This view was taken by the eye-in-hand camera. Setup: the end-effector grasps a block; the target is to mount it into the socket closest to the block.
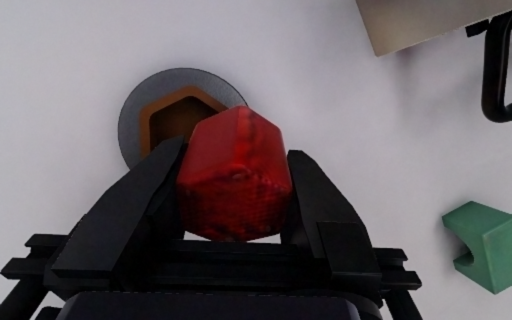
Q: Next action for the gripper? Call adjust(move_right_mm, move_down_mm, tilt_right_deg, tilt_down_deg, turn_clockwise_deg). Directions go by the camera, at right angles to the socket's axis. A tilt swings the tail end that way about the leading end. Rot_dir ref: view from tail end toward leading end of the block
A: adjust(-24.7, -1.8, 7, -26, 0)
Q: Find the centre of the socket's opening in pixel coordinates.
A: (190, 139)
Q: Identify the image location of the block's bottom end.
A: (238, 145)
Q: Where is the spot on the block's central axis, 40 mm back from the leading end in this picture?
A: (232, 211)
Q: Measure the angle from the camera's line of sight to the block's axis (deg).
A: 34 degrees
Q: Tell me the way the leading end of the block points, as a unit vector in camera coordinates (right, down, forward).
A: [-0.01, -0.62, 0.79]
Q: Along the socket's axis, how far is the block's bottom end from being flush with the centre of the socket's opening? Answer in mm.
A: Hard to tell when looking along the axis: roughly 5 to 19 mm. A side view would settle it.
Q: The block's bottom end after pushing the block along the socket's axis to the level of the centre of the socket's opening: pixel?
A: (236, 141)
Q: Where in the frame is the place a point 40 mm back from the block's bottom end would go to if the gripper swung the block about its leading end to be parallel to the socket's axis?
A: (248, 164)
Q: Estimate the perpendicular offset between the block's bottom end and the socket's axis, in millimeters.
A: 24.8 mm
